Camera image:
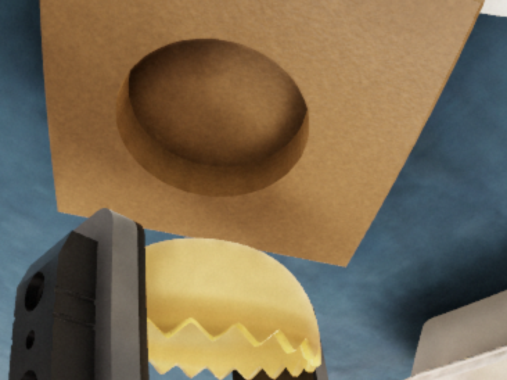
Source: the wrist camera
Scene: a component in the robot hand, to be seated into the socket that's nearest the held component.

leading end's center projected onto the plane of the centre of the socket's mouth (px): (226, 148)
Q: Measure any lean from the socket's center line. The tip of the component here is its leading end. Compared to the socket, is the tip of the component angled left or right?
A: Left.
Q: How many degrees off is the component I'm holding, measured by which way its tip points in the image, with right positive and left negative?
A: -5°
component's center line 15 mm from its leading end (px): (201, 331)
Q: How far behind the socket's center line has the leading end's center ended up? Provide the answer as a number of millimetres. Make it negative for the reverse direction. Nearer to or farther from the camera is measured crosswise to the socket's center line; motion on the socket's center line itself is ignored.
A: 6.0
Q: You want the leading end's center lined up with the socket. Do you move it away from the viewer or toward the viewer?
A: toward
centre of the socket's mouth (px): (210, 126)
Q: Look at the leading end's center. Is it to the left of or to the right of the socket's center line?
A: right
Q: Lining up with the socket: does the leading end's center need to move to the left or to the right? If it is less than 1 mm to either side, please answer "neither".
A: left
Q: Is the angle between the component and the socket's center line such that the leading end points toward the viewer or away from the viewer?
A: toward
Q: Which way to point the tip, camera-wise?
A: Away from the camera.
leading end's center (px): (207, 260)
